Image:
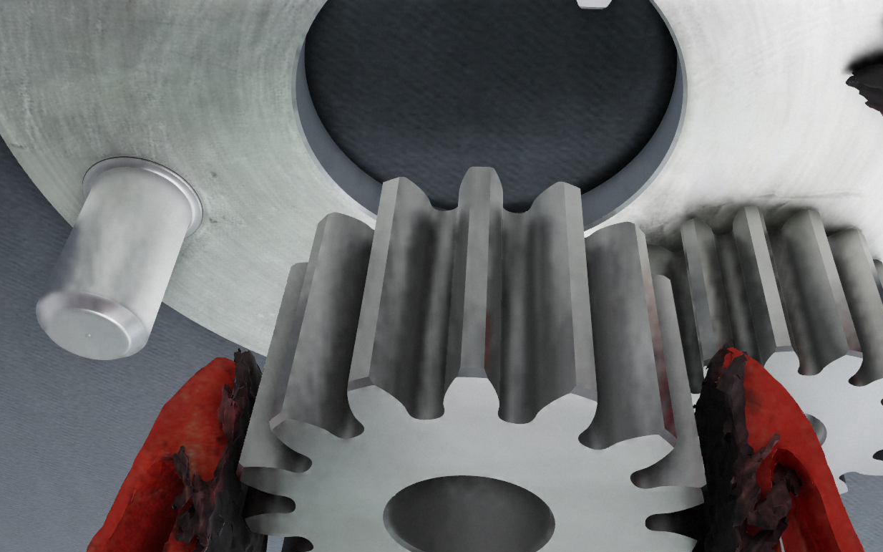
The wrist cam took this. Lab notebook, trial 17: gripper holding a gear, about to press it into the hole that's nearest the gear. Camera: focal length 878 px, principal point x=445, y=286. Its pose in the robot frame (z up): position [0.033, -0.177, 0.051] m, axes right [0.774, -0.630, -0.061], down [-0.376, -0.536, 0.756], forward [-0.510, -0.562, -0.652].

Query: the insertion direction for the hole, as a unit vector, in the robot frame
[0.00, 0.00, -1.00]

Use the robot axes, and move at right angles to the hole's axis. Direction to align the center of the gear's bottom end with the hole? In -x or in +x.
+x

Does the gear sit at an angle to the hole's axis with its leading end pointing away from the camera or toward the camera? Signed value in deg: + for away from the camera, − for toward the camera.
+4.6

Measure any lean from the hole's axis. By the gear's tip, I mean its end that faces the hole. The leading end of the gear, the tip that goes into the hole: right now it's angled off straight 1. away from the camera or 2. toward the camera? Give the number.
1

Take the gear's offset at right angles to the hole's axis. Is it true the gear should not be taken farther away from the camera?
Yes

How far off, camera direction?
3.3 mm too far from the camera.

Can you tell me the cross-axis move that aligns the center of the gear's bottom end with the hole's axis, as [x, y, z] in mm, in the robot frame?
[2.0, 2.6, 0.0]
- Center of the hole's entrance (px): x=486, y=116
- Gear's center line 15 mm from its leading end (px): x=472, y=428
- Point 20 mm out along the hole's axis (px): x=481, y=224
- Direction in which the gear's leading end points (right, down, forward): [0.06, -0.70, 0.71]

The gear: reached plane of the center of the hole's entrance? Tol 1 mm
No
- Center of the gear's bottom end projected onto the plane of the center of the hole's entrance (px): x=486, y=136
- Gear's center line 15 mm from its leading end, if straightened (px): x=471, y=434
